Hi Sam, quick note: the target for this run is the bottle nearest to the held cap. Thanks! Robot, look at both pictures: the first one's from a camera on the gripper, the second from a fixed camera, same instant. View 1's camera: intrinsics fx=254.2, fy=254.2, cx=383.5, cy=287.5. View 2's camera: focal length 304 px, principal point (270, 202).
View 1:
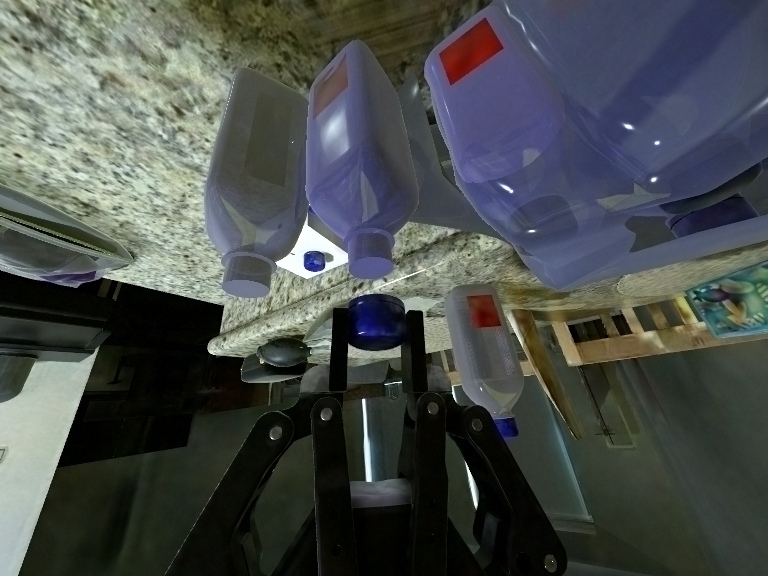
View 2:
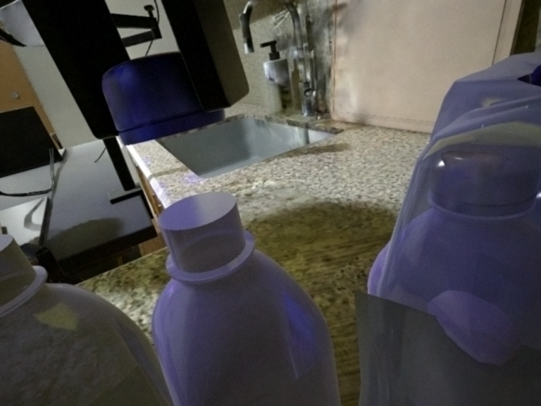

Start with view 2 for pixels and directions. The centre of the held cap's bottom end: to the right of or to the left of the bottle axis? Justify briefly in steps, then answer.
Leading end at (176, 131), bottle at (197, 208)
Gap along the axis ≈ 25.1 mm
Pushed straight on, it lands at (200, 205)
Its miss has a component of 4.0 px right
Scale that way ≈ 3.08 px/mm
Offset = 4.0 / 3.08 = 1.3 mm
So: right
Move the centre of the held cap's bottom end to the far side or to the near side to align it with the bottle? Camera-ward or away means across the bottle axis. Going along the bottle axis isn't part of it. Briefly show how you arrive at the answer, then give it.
View 2: leading end at (176, 131), bottle at (197, 208)
View 1: leading end at (375, 308), bottle at (371, 269)
Let g be the gap along the axis, d the offset away from view 2's camera, and s the offset to the right in view 2
s ≈ 1.3 mm
In view 2 it looks 23.8 mm out along the axis: 0.92 g + 0.4 d = 23.8
In view 1 it looks 20.8 mm out along the axis: 0.87 g - 0.45 d - 0.19 s = 20.8
Solving: g = 25.1 mm, d = 1.8 mm
So: near side
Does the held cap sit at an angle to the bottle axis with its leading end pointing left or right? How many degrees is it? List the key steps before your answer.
Leading end at (176, 131)
10 mm back along its center line: (165, 97)
If it were straight, that would be at (166, 97)
The difference has a component of 0.6 px left
At about 3.58 px/mm, that's 0.6 / 3.58 = 0.2 mm
Its rear end leans asin(0.2 / 10) = 1° that way, so its leading end points right
So: right, 1°
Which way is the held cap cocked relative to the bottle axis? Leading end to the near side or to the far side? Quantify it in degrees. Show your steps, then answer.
If it were straight, the held cap would be seen about 80° from end-on
It's seen about 88° from end-on
Its rear end leans 88 - 80 = 8° to the far side, so its leading end points to the near side
So: near side, 8°
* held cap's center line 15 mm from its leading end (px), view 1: (376, 335)
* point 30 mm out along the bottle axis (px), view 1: (375, 318)
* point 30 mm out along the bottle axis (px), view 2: (167, 116)
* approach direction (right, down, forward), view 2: [0.17, 0.88, 0.44]
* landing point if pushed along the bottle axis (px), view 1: (371, 266)
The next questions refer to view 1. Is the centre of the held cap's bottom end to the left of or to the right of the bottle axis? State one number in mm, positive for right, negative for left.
0.4
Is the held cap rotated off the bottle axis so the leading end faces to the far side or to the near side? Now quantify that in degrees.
far side, 7°
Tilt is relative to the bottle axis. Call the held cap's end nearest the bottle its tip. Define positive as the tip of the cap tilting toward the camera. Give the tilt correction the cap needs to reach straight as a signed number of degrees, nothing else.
7
